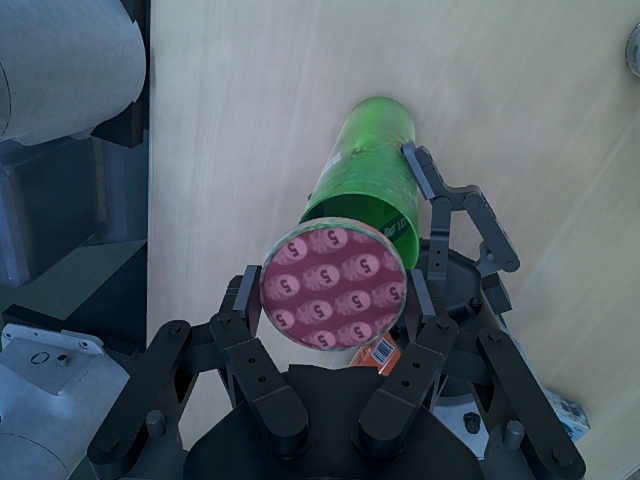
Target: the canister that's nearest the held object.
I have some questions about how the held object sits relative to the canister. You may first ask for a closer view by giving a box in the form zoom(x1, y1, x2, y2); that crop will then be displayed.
zoom(210, 110, 500, 400)
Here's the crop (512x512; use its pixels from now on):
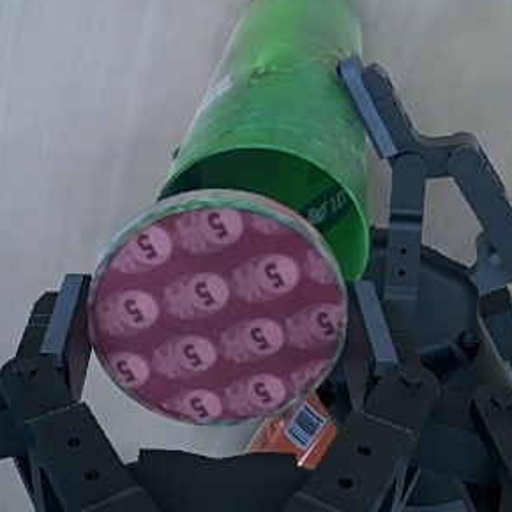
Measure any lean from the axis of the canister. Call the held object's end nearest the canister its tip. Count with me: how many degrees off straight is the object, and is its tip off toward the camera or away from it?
8 degrees, away from the camera.
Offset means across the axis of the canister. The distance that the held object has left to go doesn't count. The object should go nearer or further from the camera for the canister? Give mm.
Nearer, 6.9 mm.
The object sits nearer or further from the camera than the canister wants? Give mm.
Further, 6.9 mm.
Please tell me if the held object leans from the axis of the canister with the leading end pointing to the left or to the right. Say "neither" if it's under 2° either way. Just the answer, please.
Left
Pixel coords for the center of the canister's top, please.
(256, 244)
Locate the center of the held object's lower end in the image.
(216, 306)
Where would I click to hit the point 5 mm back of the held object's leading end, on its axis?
(217, 316)
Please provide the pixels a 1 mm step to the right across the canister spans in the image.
3.3
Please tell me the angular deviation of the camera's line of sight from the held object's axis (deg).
30°
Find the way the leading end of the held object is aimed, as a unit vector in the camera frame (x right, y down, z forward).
[0.02, -0.41, 0.91]
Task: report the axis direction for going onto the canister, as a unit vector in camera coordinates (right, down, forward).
[0.19, -0.51, 0.84]
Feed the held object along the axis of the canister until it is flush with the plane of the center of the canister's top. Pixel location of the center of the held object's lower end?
(230, 257)
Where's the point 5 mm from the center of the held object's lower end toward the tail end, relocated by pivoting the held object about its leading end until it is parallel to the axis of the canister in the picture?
(214, 317)
